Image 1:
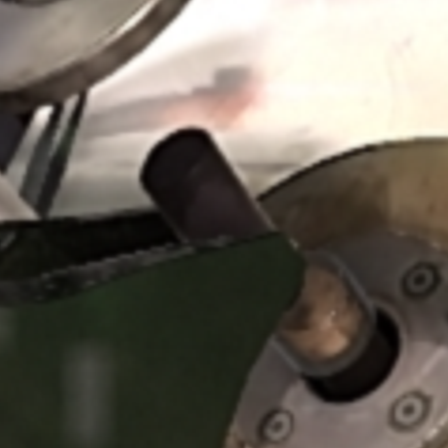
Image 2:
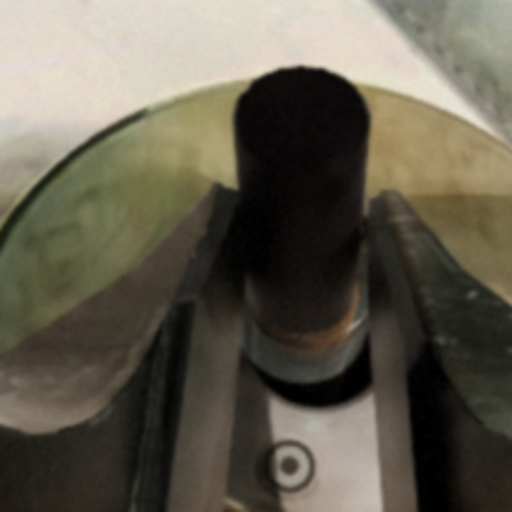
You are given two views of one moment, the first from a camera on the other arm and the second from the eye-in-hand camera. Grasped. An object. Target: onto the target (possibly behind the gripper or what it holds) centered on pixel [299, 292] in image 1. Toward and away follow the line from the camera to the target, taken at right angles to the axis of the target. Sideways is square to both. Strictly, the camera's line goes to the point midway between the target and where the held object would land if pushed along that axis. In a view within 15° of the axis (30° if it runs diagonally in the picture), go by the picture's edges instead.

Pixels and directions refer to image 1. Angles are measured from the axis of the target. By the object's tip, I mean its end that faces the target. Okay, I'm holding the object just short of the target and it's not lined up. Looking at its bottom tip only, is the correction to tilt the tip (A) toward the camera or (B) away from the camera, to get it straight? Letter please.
B
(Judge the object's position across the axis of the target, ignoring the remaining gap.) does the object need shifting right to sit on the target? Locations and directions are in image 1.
yes
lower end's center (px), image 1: (272, 292)
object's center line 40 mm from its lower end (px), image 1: (184, 173)
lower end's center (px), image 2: (301, 287)
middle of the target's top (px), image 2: (309, 279)
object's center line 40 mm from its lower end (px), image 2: (301, 136)
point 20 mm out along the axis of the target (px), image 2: (322, 220)
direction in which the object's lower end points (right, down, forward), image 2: [0.00, 0.63, 0.78]
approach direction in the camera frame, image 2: [-0.09, 0.59, 0.80]
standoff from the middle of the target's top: 5 mm
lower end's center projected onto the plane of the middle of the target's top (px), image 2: (298, 301)
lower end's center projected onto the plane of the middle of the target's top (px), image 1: (283, 305)
